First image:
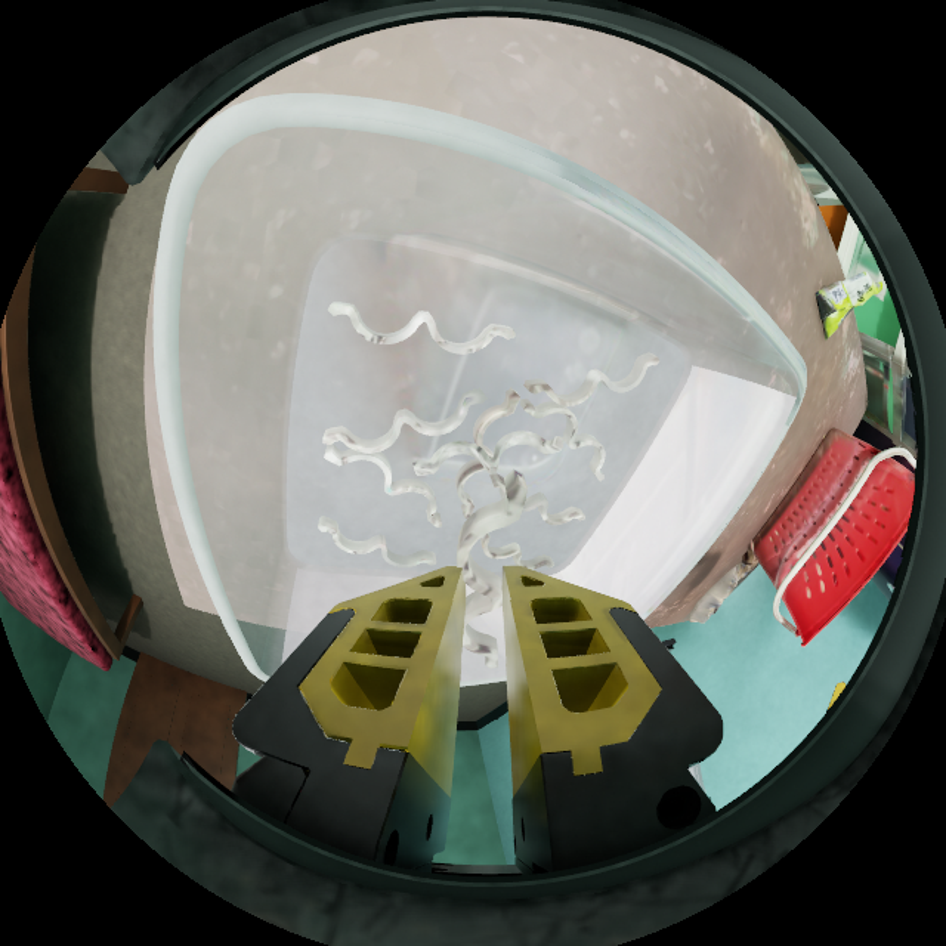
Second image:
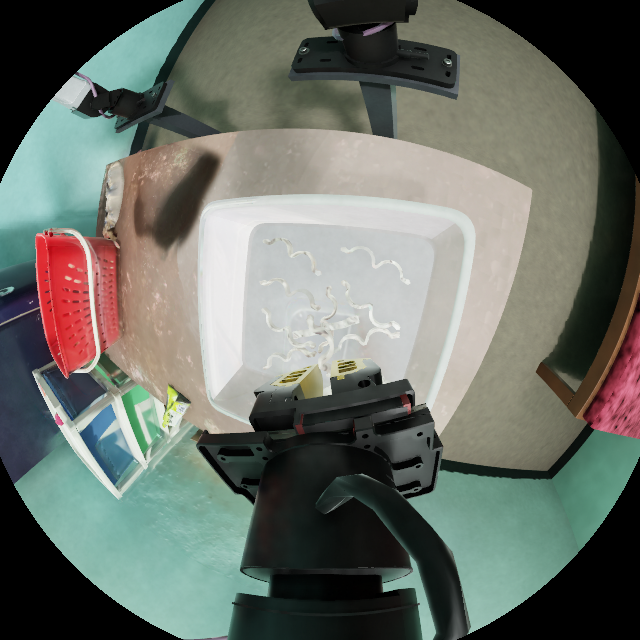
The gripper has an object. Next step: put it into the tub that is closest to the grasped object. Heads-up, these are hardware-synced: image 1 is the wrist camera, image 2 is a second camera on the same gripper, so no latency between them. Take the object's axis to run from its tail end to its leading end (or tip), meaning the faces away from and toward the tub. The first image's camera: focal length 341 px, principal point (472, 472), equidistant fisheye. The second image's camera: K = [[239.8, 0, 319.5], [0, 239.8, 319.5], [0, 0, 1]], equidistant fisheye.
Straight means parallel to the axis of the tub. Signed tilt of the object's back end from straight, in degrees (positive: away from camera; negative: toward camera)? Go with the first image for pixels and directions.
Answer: -13°
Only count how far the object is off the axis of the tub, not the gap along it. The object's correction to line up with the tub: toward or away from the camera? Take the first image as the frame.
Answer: Away
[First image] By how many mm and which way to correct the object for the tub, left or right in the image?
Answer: 18.0 mm right
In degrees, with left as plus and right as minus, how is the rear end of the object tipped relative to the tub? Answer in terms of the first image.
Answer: +10°
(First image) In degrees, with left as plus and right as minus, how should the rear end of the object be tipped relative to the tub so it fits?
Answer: -10°
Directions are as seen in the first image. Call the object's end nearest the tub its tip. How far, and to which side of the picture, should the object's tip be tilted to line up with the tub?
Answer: 10° to the left
